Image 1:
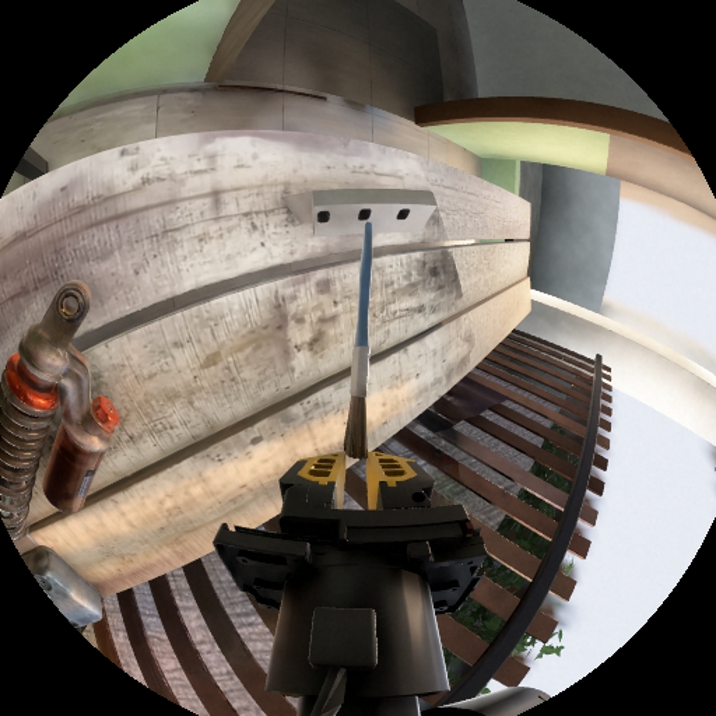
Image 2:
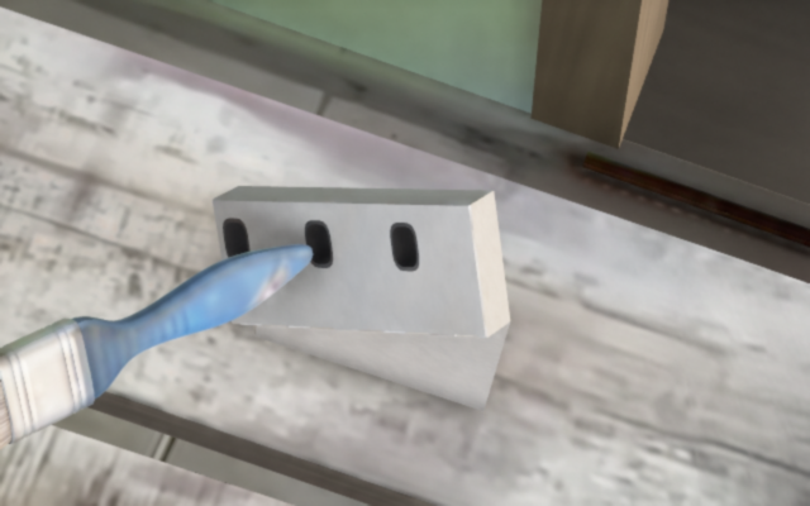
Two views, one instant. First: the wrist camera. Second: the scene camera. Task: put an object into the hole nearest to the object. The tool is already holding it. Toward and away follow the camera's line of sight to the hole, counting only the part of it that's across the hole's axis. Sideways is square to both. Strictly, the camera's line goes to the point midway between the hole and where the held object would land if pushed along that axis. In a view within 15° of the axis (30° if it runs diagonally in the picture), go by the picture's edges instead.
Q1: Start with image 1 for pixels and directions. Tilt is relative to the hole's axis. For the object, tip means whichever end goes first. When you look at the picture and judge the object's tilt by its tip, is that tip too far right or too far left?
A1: The tip is too far right.
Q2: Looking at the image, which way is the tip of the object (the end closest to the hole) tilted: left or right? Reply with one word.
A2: right
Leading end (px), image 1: (368, 222)
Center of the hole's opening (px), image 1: (364, 214)
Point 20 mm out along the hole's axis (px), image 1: (368, 234)
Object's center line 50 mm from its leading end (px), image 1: (365, 277)
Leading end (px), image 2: (310, 250)
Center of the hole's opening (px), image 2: (318, 244)
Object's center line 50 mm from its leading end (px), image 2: (203, 301)
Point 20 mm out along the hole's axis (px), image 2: (287, 262)
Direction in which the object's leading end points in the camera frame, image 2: [0.66, -0.33, 0.68]
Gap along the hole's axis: 8 mm
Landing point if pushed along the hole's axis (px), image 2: (323, 242)
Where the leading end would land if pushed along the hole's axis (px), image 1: (366, 214)
